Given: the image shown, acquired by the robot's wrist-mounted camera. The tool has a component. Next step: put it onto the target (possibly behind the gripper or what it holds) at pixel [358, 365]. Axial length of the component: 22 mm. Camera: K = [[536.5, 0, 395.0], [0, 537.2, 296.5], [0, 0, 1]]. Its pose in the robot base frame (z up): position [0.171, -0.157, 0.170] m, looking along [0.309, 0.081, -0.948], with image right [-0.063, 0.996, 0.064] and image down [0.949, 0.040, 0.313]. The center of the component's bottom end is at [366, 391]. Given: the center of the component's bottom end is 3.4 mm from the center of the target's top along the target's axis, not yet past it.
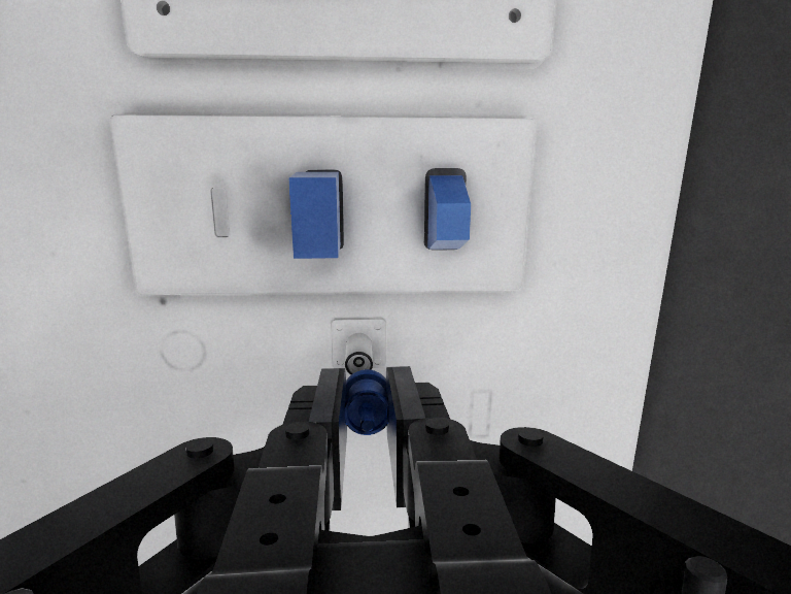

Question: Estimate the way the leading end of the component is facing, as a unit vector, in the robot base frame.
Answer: [0.09, 0.01, -1.00]

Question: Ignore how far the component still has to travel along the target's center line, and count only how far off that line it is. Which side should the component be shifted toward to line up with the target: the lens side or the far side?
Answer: the lens side

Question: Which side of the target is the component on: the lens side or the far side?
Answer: the far side

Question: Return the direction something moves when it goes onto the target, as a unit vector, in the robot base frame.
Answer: [0.00, 0.00, -1.00]

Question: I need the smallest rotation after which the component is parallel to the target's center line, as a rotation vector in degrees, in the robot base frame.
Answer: [-1, 5, 0]

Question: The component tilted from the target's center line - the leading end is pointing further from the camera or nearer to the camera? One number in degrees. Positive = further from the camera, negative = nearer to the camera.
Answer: 5.3

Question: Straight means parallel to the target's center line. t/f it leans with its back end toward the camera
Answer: true

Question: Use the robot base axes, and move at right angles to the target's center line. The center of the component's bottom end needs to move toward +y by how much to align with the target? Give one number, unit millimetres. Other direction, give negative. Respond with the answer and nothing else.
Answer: -3

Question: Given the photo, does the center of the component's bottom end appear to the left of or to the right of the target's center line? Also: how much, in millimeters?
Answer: Right, 2 mm

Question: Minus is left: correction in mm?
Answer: -2 mm
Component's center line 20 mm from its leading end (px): [367, 421]
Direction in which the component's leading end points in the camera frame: [-0.06, -0.22, 0.97]
